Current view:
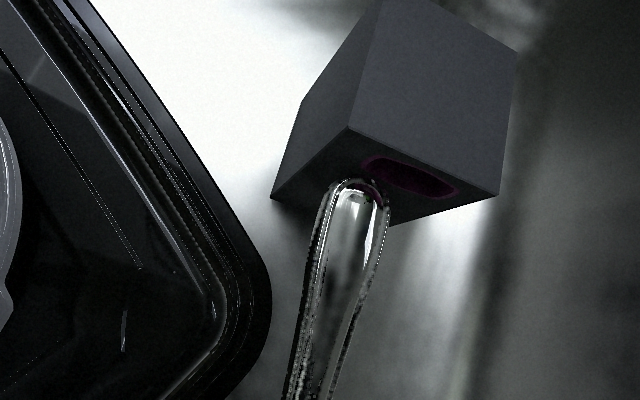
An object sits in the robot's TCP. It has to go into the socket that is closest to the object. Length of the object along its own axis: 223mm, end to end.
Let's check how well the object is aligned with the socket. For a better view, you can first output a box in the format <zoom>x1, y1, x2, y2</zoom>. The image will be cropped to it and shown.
<zoom>180, 70, 510, 400</zoom>
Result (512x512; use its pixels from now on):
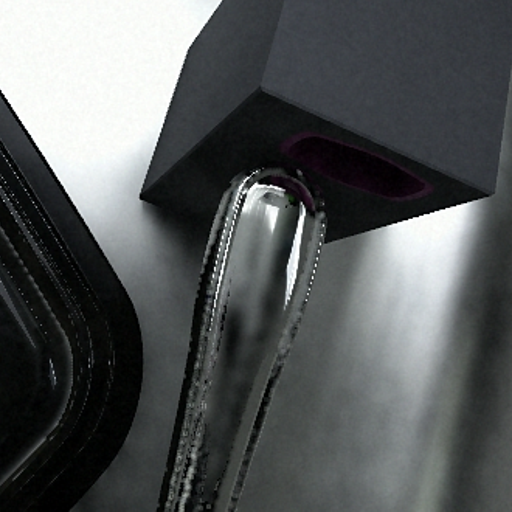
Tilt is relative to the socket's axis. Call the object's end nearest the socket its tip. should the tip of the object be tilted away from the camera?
yes
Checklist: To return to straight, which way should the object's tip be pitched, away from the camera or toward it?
The tip should be pitched 4° away from the camera.
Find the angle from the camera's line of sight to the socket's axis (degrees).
66°
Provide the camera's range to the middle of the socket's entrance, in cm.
11.0 cm
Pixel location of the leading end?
[286, 166]
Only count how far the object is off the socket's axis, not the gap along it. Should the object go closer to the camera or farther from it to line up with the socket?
Closer
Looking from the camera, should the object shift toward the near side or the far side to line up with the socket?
Near side
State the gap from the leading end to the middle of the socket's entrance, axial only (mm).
0 mm
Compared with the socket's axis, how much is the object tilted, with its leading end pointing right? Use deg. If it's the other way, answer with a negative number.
1
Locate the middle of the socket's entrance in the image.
[356, 169]
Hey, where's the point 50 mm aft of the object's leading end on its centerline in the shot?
[214, 442]
